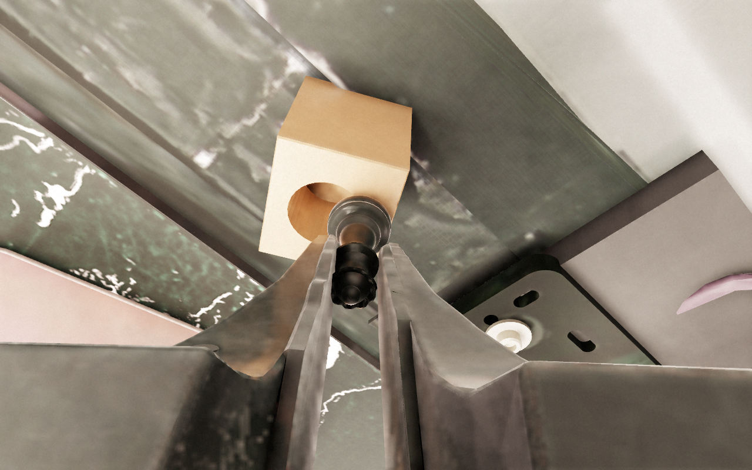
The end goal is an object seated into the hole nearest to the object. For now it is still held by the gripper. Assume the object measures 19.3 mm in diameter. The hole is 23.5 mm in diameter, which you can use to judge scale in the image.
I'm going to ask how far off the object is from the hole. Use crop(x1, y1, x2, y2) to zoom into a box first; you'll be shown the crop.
crop(250, 110, 500, 360)
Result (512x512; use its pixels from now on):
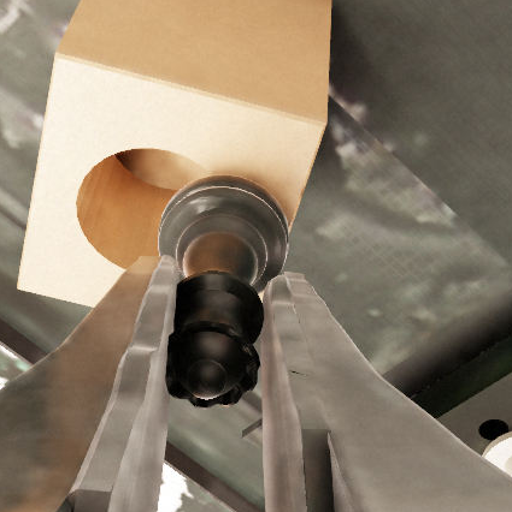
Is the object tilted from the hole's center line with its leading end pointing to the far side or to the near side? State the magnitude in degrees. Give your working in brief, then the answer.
If it were straight, the object would be seen about 36° from end-on
It's seen about 26° from end-on
Its rear end leans 36 - 26 = 10° to the near side, so its leading end points to the far side
=> 10° to the far side
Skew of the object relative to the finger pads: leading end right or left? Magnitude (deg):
2° right
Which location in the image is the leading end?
(224, 232)
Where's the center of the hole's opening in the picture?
(153, 214)
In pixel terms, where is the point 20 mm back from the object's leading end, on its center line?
(216, 298)
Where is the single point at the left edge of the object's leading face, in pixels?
(160, 219)
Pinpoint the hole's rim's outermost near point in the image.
(165, 149)
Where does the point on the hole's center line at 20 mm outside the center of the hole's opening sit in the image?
(132, 297)
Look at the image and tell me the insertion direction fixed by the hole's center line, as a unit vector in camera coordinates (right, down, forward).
[0.07, -0.59, 0.80]
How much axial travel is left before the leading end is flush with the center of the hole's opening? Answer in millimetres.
2.7 mm
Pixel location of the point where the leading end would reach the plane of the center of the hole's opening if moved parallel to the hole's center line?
(226, 222)
